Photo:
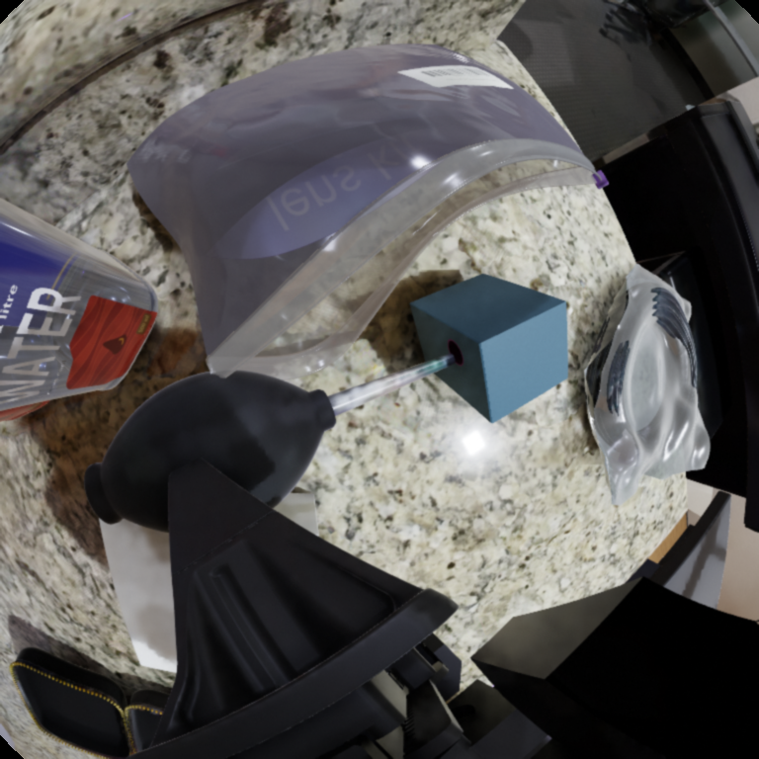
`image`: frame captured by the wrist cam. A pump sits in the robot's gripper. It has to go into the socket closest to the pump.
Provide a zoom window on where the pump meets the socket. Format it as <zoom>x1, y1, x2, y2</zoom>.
<zoom>390, 320, 490, 420</zoom>
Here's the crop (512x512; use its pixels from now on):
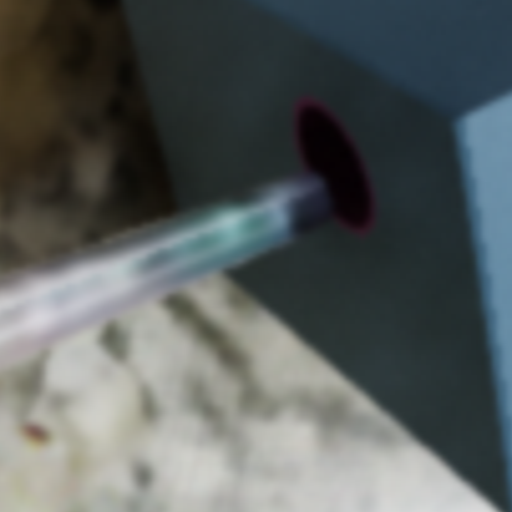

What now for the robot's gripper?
Swing the pump's back end 3° toward the bottom of the picture and 10° away from the viewer, pivoting on its leading end. Shift the pump 2 mm toward the top of the picture and 2 mm toward the viewer. Then slide it straight in.

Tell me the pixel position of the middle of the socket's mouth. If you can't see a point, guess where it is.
(333, 166)

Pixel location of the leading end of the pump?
(325, 193)

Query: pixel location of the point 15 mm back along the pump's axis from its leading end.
(169, 256)

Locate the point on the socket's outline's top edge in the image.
(303, 105)

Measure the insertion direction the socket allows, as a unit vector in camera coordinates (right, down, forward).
[0.89, -0.42, 0.16]

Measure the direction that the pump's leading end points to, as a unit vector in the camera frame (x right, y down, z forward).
[0.88, -0.34, 0.32]

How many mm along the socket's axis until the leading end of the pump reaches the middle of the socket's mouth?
1 mm

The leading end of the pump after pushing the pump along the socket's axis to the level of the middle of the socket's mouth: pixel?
(334, 189)

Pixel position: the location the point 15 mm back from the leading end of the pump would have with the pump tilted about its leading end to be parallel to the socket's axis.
(163, 271)
